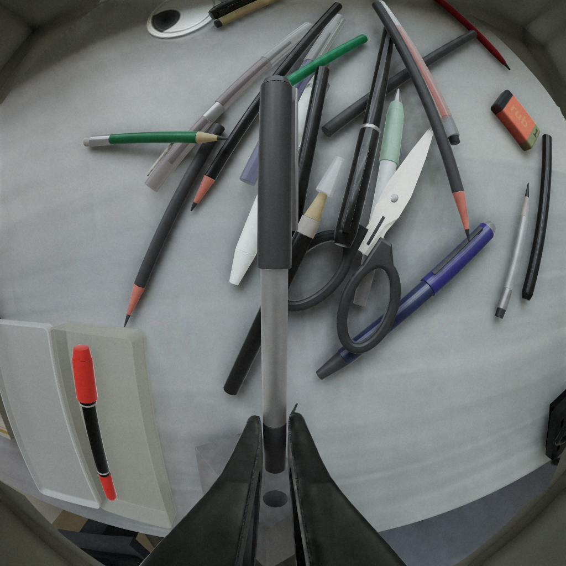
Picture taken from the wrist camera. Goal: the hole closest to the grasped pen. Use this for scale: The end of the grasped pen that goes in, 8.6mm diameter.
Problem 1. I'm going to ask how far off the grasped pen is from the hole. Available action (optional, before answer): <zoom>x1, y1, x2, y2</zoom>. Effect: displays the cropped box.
<zoom>180, 406, 340, 566</zoom>
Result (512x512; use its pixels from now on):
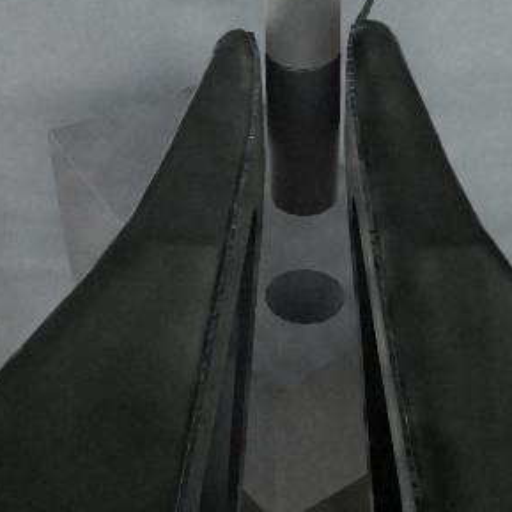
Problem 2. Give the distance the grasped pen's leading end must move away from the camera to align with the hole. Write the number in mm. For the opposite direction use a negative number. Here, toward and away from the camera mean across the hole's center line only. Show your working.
Leading end at (304, 193), hole at (304, 296)
Gap along the axis ≈ 24.7 mm
Pushed straight in, it lands at (303, 315)
Its miss has a component of 19.5 px nearer to the camera
Scale that way ≈ 4.94 px/mm
Offset = 19.5 / 4.94 = 3.9 mm
So: 3.9
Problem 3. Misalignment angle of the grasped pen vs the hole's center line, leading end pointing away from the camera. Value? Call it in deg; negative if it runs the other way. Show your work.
If it were straight, the grasped pen would be seen about 48° from end-on
It's seen about 45° from end-on
Its tail end leans 48 - 45 = 3° nearer to the camera, so its leading end points further from the camera
So: 3
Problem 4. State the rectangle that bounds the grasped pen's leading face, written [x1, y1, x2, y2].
[270, 171, 338, 217]
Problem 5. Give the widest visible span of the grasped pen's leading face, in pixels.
68
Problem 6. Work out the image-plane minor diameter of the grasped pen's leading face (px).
46
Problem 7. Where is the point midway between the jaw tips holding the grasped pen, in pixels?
(304, 57)
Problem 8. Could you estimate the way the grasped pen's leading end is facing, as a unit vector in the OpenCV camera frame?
[-0.01, 0.99, 0.15]
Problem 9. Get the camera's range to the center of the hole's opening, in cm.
14.1 cm
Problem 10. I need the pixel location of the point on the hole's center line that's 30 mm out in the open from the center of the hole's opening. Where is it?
(306, 143)
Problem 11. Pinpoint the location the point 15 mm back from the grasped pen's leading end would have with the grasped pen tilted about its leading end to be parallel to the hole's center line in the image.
(305, 102)
